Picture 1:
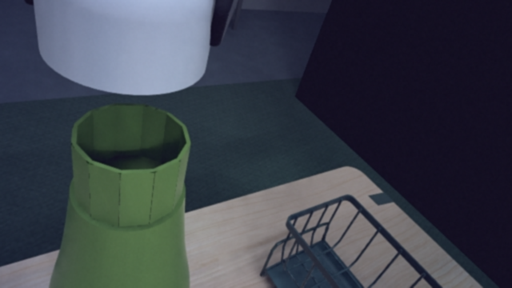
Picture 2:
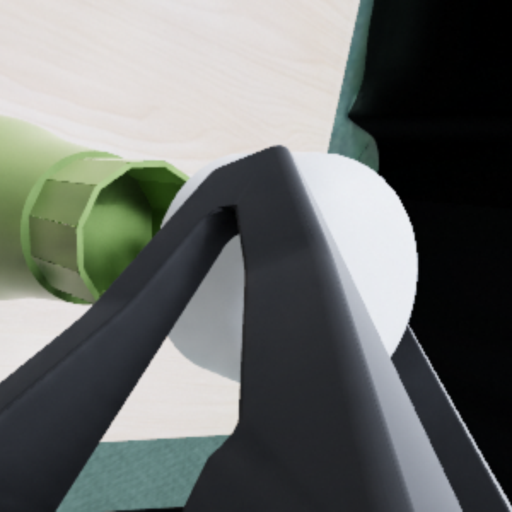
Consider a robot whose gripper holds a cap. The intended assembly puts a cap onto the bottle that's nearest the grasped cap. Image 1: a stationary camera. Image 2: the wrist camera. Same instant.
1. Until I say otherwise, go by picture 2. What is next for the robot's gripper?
Shift the cap 2.5 mm towards the camera. Then guide it straight on.
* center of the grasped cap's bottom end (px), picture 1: [128, 51]
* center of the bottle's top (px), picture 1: [133, 134]
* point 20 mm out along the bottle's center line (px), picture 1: [136, 81]
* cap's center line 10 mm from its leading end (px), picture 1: [130, 17]
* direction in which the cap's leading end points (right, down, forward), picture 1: [-0.25, 0.76, 0.61]
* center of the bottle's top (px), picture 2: [149, 240]
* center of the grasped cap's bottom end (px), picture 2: [242, 263]
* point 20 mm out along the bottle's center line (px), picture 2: [203, 252]
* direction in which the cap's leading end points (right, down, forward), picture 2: [-0.67, -0.11, 0.73]
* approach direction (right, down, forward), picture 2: [-0.66, -0.12, 0.74]
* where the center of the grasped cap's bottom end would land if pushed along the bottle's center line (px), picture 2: [157, 244]
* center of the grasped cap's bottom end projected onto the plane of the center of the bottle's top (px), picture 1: [125, 134]
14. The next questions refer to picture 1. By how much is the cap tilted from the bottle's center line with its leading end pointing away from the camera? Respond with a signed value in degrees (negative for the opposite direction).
1
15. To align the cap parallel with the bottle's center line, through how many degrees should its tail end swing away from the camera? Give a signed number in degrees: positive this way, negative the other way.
1
